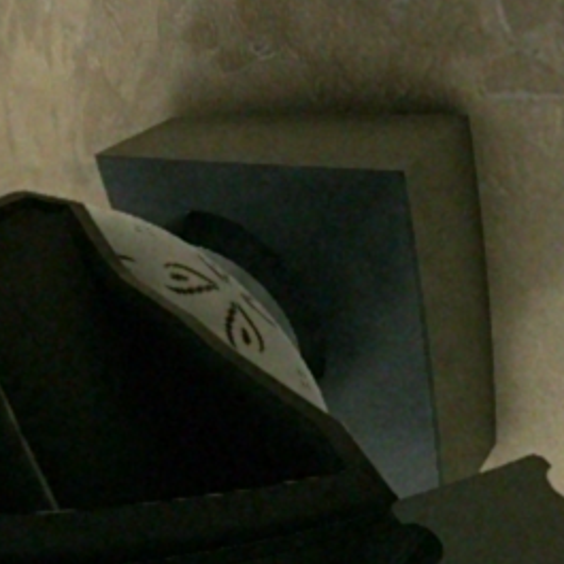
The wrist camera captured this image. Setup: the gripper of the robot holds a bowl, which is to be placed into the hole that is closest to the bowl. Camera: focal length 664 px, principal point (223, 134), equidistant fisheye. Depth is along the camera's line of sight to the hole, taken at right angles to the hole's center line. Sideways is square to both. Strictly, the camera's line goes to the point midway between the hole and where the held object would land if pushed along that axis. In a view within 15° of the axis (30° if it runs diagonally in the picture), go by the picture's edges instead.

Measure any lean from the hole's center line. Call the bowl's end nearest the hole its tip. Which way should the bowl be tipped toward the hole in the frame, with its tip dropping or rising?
dropping
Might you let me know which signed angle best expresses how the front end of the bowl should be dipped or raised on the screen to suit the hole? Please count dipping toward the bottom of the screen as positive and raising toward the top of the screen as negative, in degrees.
+5°
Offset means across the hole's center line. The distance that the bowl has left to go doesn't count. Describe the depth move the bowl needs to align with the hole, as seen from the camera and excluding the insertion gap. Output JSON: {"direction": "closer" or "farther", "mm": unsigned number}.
{"direction": "farther", "mm": 6.9}
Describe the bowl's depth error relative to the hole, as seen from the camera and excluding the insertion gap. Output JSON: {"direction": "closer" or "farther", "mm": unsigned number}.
{"direction": "closer", "mm": 6.9}
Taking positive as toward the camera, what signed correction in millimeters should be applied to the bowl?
-6.9 mm
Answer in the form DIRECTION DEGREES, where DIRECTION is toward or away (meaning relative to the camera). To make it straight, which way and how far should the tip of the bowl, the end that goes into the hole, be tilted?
toward 3
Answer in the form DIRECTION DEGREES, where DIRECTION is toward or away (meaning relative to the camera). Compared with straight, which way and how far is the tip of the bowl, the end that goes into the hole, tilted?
away 3
